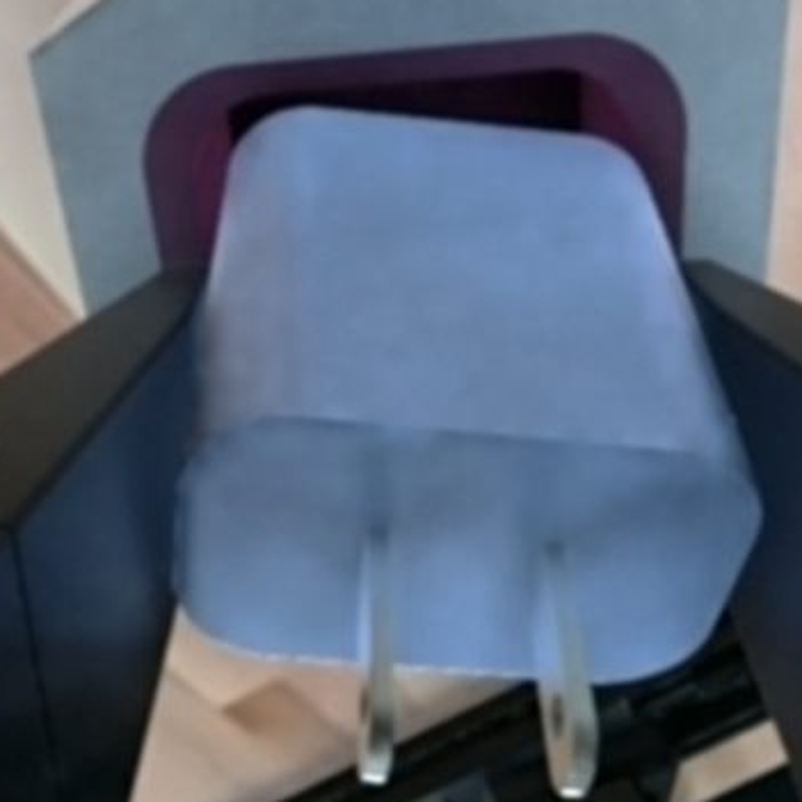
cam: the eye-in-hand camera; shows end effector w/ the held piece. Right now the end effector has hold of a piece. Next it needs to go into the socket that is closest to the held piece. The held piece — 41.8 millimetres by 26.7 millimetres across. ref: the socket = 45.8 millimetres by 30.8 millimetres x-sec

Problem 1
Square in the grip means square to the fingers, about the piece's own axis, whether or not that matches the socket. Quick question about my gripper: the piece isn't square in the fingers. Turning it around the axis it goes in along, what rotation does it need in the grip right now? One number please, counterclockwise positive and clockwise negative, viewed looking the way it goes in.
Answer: 7°
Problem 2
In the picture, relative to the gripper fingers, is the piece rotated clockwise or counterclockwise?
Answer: It's rotated clockwise.
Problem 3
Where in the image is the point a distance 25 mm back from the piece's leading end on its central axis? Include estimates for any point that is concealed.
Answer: (444, 399)
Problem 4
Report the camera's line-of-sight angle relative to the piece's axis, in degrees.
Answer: 35 degrees
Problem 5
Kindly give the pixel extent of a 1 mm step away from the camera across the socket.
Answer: 8.6
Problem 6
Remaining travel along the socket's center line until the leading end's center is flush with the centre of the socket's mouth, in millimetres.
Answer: 4 mm
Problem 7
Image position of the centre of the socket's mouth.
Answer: (417, 221)
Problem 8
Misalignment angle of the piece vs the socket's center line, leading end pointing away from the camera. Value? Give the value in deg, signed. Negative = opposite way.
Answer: -9
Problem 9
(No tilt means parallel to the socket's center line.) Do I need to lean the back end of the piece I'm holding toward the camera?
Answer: Yes.
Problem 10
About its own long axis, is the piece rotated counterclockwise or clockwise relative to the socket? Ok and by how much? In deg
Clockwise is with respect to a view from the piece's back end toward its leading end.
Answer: Clockwise, 12 degrees
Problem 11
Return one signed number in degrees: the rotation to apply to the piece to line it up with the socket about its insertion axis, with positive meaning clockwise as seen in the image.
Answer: -12
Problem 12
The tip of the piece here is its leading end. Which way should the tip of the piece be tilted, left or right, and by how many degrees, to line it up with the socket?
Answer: Left, 2 degrees
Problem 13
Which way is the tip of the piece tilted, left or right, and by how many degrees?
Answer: Right, 2 degrees
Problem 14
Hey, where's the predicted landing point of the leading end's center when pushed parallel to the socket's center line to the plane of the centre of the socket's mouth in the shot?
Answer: (427, 219)
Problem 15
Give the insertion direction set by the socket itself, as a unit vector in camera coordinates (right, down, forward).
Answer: [0.01, -0.46, 0.89]
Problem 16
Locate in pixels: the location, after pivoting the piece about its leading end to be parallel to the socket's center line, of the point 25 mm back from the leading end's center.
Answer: (448, 362)
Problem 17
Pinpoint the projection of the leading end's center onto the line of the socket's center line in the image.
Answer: (419, 236)
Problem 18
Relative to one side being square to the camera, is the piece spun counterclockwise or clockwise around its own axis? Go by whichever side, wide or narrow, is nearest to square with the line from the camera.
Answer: Clockwise
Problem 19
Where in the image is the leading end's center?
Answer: (429, 234)
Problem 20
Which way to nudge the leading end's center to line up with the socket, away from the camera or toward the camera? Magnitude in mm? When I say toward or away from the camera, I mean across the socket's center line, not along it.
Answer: 0 mm
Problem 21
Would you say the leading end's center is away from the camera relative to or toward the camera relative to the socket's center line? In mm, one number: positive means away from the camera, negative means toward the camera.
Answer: 0
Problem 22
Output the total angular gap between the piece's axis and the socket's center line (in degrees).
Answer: 9 degrees
